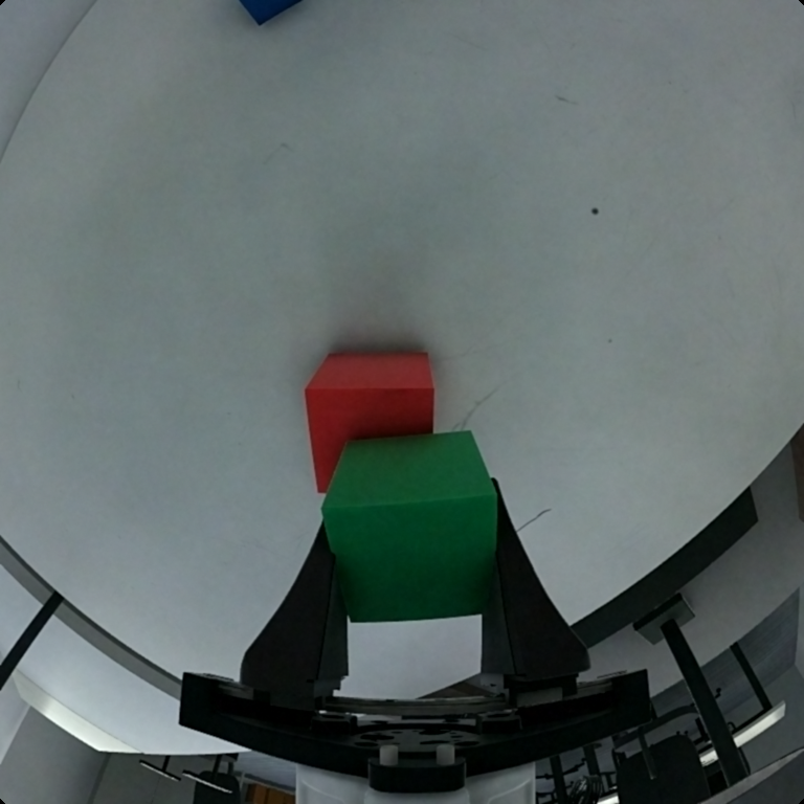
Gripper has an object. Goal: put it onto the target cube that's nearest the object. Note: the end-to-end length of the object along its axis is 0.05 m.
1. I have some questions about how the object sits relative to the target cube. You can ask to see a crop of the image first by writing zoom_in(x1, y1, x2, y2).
zoom_in(210, 260, 560, 610)
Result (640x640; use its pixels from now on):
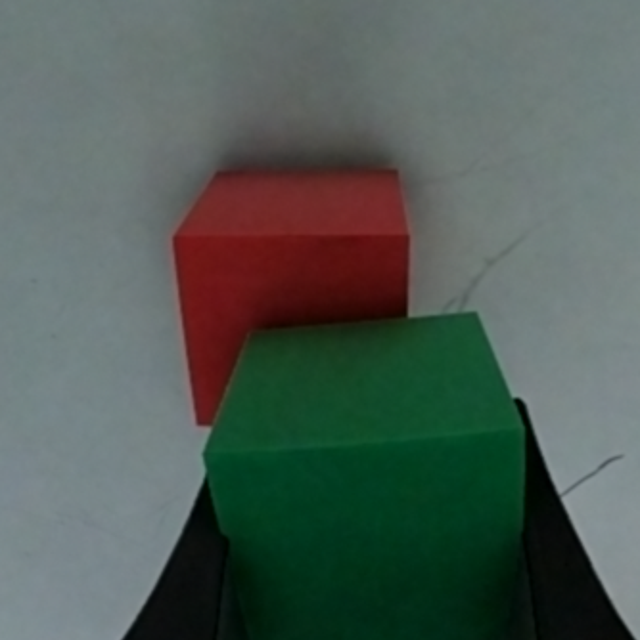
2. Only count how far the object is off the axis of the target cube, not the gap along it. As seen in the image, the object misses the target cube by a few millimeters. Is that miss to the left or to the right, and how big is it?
To the right, 18.9 mm
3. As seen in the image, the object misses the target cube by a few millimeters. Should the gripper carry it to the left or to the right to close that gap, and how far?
To the left, 18.9 mm
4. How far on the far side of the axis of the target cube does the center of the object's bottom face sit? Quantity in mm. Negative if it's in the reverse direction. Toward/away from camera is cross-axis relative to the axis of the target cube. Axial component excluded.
17.6
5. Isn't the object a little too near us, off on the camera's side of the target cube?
No
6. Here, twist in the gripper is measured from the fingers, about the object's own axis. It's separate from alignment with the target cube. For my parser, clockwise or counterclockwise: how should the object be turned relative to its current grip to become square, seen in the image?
clockwise
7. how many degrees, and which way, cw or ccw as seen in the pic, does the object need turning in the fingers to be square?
5° cw
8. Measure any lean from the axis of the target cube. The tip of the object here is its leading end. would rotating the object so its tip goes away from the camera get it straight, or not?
no
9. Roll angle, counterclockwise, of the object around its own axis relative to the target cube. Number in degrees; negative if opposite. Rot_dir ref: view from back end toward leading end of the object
5
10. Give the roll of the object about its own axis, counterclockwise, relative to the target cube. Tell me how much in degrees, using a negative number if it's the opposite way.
5
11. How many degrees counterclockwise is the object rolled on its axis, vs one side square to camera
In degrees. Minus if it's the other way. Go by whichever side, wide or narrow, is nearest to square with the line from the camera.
4
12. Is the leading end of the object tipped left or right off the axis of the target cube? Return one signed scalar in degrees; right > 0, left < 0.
1
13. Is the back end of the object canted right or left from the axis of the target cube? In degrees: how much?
Left, 1°
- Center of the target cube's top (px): [293, 340]
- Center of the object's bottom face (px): [373, 420]
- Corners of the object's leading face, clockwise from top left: [249, 330], [477, 310], [483, 496], [281, 512]
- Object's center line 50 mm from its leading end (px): [375, 564]
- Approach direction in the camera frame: [0.01, -0.39, 0.92]
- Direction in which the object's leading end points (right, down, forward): [0.02, -0.29, 0.96]
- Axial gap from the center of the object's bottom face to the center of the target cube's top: 3.9 mm
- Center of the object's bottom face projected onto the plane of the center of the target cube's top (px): [372, 410]
